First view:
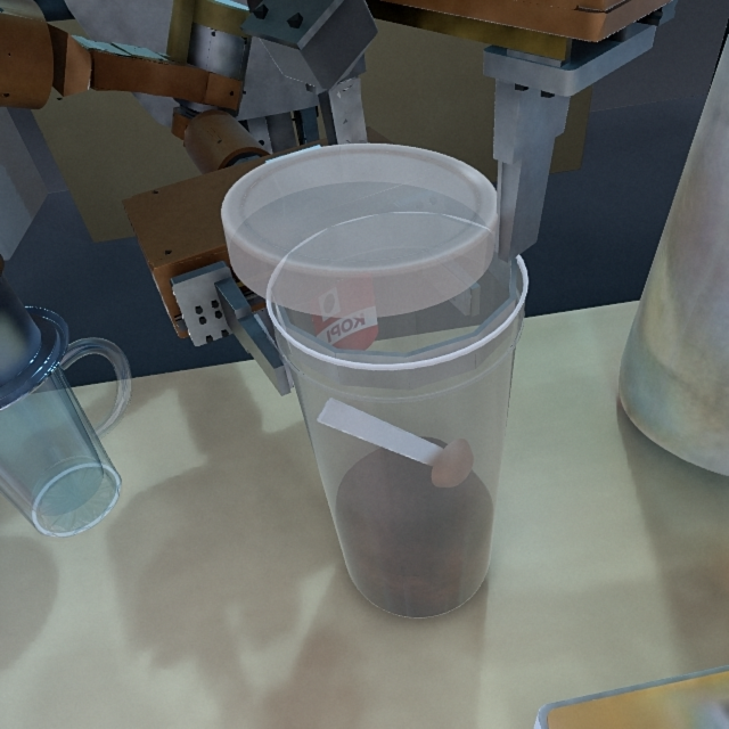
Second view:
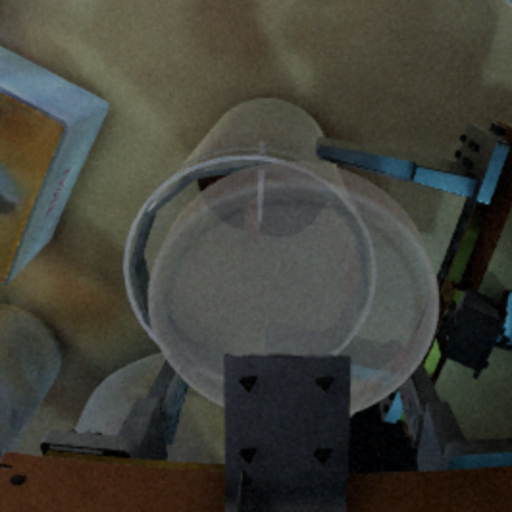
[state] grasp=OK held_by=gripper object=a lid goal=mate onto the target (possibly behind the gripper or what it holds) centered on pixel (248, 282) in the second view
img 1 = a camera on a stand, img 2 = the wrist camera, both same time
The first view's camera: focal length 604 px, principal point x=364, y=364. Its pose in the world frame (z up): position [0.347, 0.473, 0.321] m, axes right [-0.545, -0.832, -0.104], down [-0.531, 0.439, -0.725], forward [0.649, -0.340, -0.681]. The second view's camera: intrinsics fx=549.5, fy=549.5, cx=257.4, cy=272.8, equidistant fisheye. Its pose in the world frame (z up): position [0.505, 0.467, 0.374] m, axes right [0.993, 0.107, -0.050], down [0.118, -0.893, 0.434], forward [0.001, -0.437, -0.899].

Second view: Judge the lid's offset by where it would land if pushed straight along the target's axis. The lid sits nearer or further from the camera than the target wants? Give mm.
Nearer, 1 mm.
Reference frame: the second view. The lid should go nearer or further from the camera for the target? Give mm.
Further, 1 mm.
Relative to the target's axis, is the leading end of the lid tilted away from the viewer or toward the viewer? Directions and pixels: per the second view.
Toward
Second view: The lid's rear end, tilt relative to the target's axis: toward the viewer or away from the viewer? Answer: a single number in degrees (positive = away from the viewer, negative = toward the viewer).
5
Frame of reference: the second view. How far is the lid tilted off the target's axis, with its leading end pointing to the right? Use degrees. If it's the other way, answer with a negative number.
1
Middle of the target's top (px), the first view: x=393, y=274
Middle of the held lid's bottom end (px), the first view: x=361, y=238
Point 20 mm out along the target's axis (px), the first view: x=389, y=225
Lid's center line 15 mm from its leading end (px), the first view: x=360, y=201
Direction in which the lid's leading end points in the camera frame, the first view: [0.02, 0.75, 0.66]
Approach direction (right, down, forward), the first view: [0.10, 0.73, 0.68]
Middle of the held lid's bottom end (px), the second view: x=293, y=292
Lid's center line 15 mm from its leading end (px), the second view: x=292, y=317
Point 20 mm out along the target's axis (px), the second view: x=244, y=309
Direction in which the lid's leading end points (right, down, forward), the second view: [0.08, -0.51, 0.86]
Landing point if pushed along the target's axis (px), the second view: x=293, y=282
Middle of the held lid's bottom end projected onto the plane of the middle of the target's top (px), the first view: x=363, y=257
